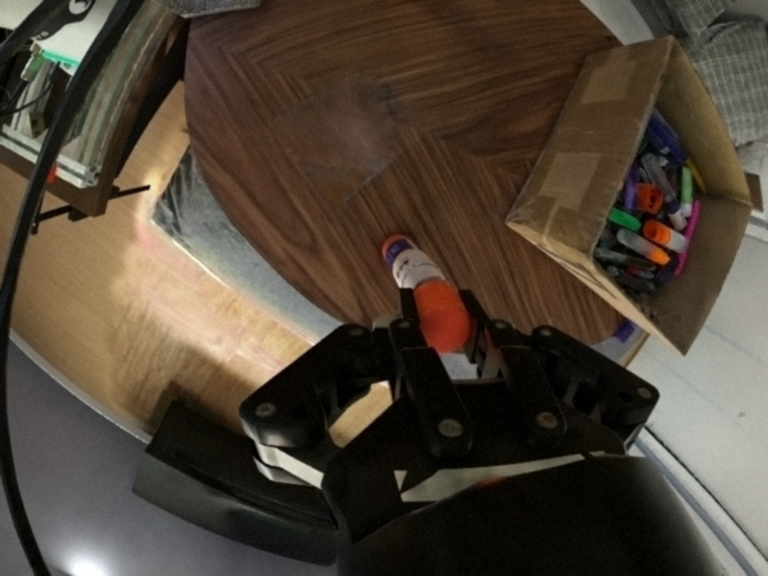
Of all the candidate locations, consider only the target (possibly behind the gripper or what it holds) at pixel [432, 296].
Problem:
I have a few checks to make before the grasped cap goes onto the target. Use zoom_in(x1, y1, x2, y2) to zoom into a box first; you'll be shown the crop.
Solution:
zoom_in(370, 240, 470, 340)
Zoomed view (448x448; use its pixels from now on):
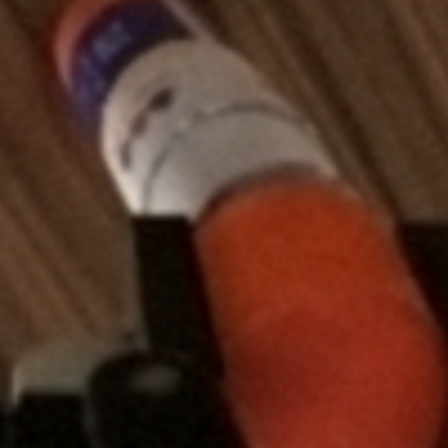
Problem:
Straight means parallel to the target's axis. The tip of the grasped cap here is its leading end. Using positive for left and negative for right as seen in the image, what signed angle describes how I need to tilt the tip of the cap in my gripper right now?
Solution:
6°
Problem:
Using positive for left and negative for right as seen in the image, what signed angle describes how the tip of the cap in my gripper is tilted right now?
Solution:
-6°
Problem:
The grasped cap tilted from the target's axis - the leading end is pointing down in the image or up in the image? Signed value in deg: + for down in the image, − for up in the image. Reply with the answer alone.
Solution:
-3
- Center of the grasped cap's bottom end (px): (287, 289)
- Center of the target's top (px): (279, 254)
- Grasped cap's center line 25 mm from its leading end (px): (329, 405)
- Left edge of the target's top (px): (182, 260)
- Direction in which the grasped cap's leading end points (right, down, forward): [-0.04, -0.42, 0.91]
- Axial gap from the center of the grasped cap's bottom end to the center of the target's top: 8.9 mm
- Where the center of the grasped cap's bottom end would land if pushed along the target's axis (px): (266, 259)
